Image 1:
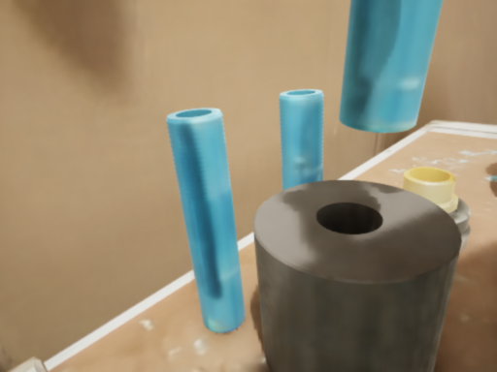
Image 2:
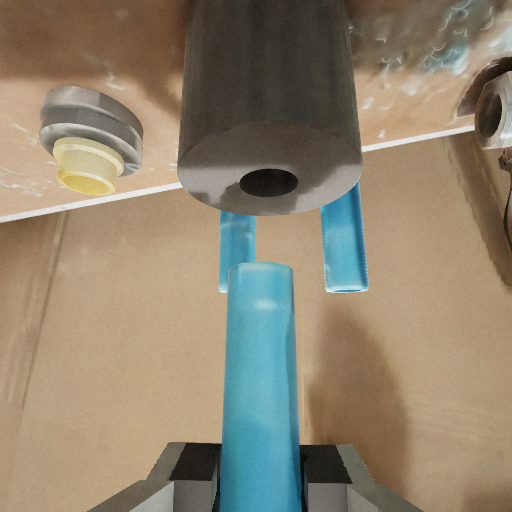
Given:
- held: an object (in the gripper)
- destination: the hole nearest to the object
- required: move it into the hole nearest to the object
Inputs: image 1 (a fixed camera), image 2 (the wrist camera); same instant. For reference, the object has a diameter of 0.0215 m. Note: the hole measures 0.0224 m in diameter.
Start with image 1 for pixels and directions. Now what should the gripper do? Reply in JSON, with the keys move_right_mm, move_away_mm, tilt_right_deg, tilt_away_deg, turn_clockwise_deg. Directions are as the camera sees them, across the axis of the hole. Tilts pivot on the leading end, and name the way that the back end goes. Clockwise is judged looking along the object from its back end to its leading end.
{"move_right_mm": -6.4, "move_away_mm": 1.7, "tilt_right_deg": -4, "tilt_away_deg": 3, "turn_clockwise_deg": 0}
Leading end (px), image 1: [375, 121]
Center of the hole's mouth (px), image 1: [348, 217]
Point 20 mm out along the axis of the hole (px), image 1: [351, 163]
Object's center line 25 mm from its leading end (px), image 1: [390, 28]
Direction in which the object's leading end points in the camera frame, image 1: [0.03, 0.88, 0.47]
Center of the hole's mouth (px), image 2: [268, 184]
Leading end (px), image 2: [260, 270]
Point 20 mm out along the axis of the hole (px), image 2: [269, 234]
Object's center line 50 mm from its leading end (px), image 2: [260, 445]
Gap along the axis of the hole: 34.3 mm
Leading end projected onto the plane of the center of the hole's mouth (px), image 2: [259, 176]
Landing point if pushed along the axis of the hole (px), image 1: [367, 221]
